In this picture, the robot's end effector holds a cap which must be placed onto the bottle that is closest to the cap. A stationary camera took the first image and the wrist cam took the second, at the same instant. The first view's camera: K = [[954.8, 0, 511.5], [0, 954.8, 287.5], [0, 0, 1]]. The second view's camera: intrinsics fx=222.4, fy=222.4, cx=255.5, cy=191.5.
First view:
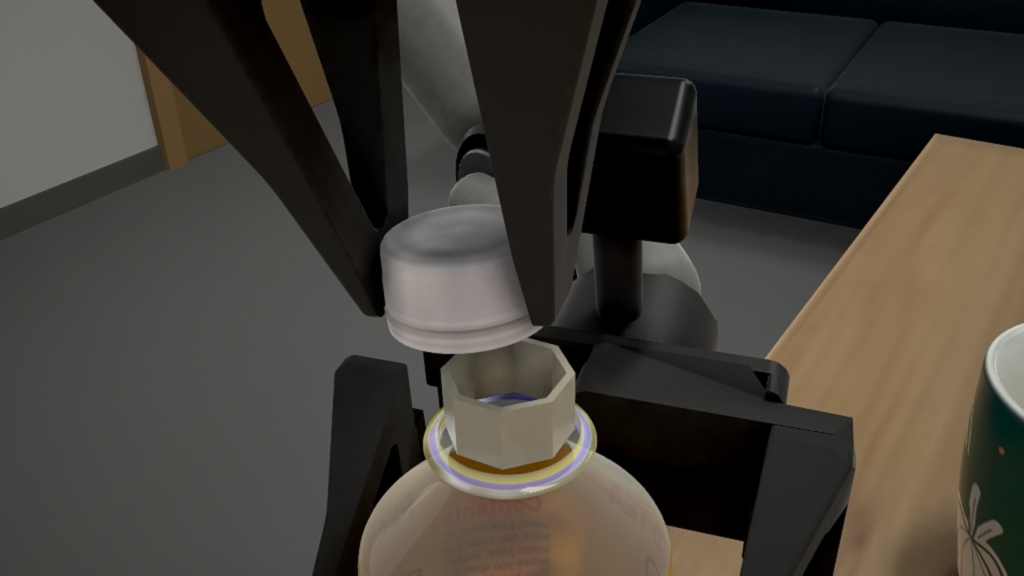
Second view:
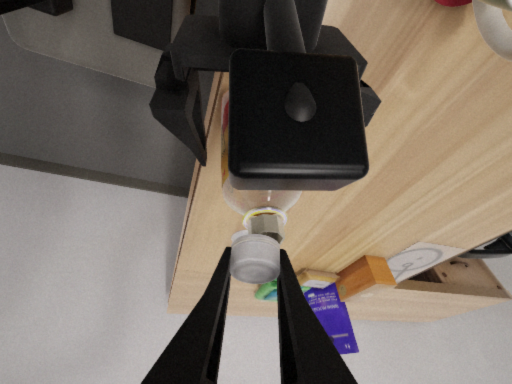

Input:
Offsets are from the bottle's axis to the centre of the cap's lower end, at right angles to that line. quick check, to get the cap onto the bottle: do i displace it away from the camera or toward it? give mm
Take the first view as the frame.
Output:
toward the camera, 7 mm

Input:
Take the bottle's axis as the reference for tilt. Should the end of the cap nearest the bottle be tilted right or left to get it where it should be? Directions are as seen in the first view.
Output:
left

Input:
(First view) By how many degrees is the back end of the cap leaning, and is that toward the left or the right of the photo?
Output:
3°, toward the left.

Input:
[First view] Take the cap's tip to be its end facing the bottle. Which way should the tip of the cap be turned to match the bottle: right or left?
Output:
Left

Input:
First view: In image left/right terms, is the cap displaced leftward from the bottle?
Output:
Yes

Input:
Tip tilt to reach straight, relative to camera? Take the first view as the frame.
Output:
6° away from the camera.

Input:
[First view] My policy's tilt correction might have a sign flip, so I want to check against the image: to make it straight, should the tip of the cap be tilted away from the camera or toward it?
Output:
The tip should be tilted away from the camera.
